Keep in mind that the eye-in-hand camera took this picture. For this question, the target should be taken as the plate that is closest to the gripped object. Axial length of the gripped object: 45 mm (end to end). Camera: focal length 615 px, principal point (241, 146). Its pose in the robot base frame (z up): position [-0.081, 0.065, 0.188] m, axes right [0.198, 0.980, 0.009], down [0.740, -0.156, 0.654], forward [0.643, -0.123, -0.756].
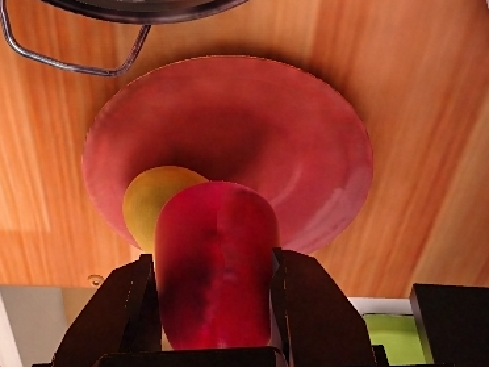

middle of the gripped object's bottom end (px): (220, 229)
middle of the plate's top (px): (228, 175)
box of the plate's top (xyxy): [103, 69, 354, 256]
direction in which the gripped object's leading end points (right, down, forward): [-0.03, -0.63, 0.77]
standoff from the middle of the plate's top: 28.1 mm
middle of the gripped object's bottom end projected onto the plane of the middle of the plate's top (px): (222, 165)
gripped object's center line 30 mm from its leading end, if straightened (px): (218, 315)
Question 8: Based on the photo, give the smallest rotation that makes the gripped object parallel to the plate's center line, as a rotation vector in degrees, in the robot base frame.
[2, 1, 0]
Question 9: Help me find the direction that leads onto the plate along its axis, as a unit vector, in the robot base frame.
[0.00, 0.00, -1.00]
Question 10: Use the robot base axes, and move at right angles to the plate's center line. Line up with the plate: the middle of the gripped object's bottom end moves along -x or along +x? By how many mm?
+x, 4.8 mm
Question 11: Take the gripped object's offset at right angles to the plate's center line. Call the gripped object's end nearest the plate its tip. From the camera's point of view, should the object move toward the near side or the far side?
Toward the far side.
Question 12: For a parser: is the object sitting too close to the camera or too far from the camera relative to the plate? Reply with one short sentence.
It is too close to the camera.
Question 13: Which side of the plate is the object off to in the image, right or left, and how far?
Left, 2.2 mm
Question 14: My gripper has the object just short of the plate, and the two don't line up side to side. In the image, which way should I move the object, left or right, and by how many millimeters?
Right, 2.2 mm
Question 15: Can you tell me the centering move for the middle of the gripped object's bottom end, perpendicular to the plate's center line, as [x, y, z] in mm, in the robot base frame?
[4.8, 1.1, 0.0]
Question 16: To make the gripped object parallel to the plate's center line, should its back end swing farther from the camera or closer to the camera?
farther
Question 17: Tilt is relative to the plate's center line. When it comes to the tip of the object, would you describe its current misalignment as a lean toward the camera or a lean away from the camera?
Away
